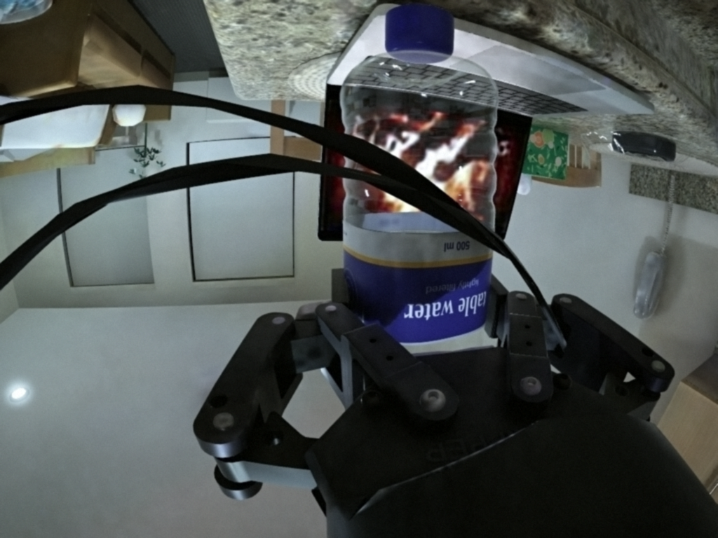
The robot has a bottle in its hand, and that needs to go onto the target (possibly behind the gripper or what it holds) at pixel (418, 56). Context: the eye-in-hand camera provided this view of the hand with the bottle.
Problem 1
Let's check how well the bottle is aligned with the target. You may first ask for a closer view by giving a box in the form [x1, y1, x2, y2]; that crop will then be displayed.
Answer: [270, 0, 570, 300]
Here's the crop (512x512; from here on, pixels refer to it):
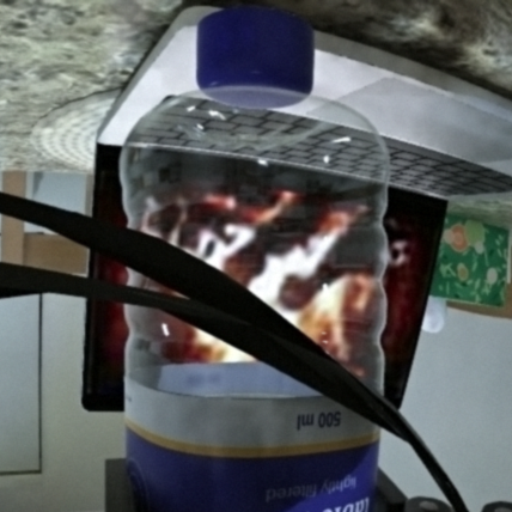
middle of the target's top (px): (254, 97)
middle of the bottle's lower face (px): (250, 116)
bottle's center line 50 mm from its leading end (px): (252, 312)
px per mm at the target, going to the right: 3.8
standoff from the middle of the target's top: 8.1 mm
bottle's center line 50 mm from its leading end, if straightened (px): (240, 311)
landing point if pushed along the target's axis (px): (251, 86)

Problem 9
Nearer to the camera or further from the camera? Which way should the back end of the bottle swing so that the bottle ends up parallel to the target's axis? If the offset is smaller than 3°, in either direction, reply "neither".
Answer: neither

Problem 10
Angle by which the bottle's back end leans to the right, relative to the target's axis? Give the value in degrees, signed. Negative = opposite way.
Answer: 3

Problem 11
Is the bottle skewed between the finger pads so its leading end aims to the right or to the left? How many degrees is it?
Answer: right, 1°

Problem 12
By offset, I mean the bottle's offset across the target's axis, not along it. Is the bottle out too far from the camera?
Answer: No

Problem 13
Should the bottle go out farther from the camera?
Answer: Yes
